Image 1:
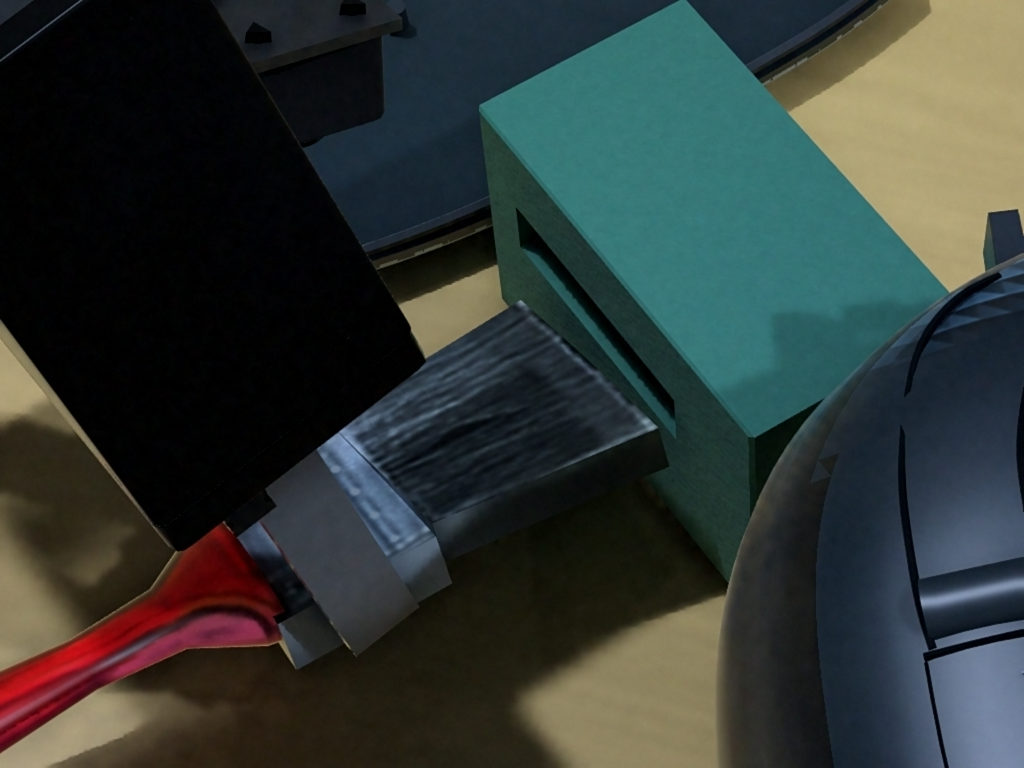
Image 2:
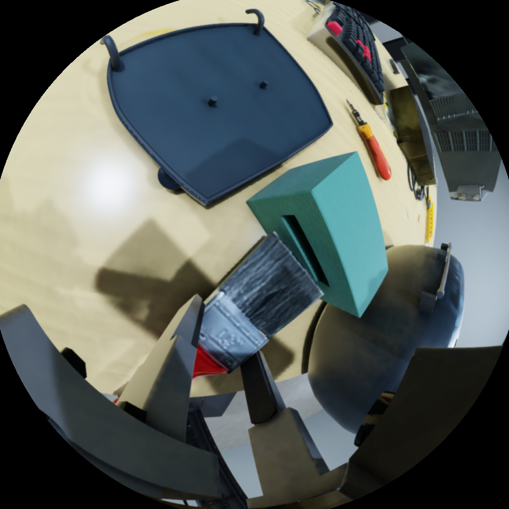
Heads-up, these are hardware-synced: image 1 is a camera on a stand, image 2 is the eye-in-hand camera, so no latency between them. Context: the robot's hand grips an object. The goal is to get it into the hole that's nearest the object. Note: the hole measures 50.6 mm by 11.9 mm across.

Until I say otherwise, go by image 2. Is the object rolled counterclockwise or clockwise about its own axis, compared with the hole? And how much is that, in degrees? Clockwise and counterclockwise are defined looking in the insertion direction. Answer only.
counterclockwise, 17.6°
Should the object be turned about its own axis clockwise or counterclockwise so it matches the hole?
clockwise
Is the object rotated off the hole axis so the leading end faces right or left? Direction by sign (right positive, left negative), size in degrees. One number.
0.7
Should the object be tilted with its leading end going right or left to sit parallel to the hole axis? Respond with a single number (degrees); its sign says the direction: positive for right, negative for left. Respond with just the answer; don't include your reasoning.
-0.7
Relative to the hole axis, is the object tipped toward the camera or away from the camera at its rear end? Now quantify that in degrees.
away, 0.8°
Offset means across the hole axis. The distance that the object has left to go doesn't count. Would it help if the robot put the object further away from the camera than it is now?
No
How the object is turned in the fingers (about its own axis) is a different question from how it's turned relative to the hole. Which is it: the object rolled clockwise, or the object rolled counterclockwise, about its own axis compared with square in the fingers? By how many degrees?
counterclockwise, 3.6°
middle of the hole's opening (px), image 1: [594, 320]
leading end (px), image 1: [594, 380]
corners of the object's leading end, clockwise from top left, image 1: [523, 298], [659, 427], [670, 466], [535, 336]
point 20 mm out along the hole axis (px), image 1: [496, 374]
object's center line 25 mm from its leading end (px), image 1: [473, 449]
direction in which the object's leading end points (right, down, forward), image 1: [0.85, -0.48, 0.24]
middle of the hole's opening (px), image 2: [308, 254]
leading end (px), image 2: [298, 264]
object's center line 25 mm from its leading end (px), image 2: [267, 295]
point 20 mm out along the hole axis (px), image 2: [283, 281]
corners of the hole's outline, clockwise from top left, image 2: [279, 215], [294, 214], [330, 287], [316, 282]
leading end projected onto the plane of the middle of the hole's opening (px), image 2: [302, 259]
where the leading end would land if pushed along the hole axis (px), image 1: [614, 369]
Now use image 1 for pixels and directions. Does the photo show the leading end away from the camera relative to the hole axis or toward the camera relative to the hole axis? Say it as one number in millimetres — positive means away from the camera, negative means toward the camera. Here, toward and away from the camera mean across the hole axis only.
3.5
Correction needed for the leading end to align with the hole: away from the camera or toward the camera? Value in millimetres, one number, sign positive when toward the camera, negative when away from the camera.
3.5
